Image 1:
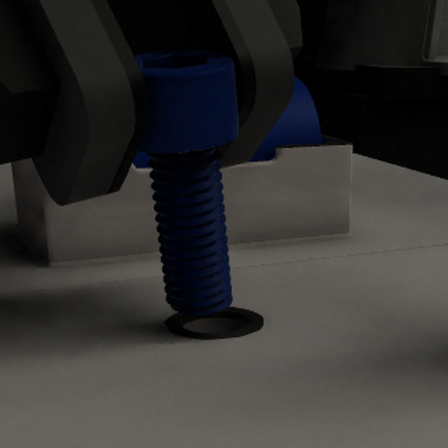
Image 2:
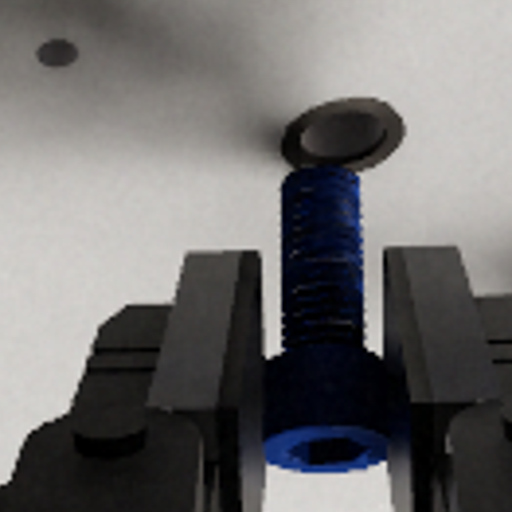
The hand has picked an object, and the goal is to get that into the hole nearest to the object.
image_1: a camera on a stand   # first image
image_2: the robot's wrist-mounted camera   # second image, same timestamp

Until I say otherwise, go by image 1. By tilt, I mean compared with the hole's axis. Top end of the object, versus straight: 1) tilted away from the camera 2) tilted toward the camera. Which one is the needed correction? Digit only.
1
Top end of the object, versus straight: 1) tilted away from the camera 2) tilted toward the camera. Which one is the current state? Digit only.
2
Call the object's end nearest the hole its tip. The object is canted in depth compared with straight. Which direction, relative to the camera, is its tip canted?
Away from the camera
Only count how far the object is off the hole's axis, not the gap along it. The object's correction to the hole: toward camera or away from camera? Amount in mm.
Away from camera, 3 mm.
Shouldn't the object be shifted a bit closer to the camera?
No
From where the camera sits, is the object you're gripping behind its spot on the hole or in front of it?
In front
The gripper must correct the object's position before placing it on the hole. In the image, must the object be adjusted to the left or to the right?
To the right
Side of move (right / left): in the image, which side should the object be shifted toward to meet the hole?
Right
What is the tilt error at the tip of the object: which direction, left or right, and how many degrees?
Right, 3°
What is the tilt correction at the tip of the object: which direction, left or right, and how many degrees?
Left, 3°
